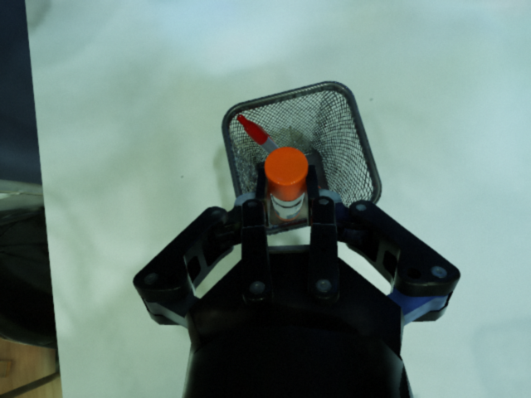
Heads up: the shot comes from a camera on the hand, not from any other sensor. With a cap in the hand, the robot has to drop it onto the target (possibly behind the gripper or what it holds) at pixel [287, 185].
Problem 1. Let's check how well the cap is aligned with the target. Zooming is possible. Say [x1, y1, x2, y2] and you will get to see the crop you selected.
[250, 120, 350, 220]
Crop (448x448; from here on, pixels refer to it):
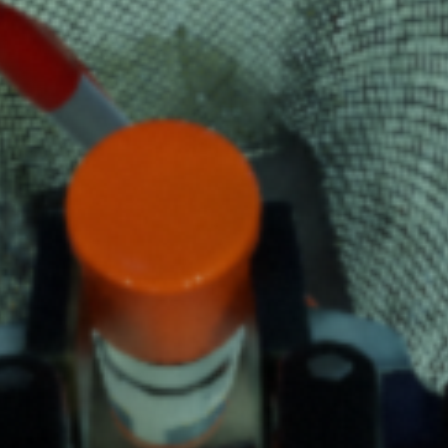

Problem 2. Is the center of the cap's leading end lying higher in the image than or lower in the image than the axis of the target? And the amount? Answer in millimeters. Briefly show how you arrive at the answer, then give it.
Lower end at [167, 281], target at [168, 293]
Gap along the axis ≈ 9.9 mm
Pushed straight on, it lands at [167, 296]
Its miss has a component of 3.0 px toward the bottom of the picture
Scale that way ≈ 6.13 px/mm
Offset = 3.0 / 6.13 = 0.5 mm
So: 0.5 mm lower

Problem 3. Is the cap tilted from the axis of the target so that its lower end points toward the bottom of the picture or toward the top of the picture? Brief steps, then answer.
Lower end at [167, 281]
20 mm back along its center line: [163, 219]
If it were straight, that would be at [166, 245]
The difference has a component of 27.3 px toward the top of the picture
At about 6.99 px/mm, that's 27.3 / 6.99 = 3.9 mm
Its back end leans asin(3.9 / 20) = 11° that way, so its lower end points toward the bottom of the picture
So: down

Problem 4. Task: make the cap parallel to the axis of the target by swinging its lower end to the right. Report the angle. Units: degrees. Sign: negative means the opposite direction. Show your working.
Lower end at [167, 281]
20 mm back along its center line: [163, 219]
If it were straight, that would be at [166, 245]
The difference has a component of 3.3 px to the left
At about 7.21 px/mm, that's 3.3 / 7.21 = 0.5 mm
Its back end leans asin(0.5 / 20) = 1° that way, so its lower end points to the right
So: -1
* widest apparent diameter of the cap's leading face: 178 px
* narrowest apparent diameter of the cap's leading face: 161 px
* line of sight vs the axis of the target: 14°
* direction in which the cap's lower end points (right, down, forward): [0.09, 0.38, 0.92]
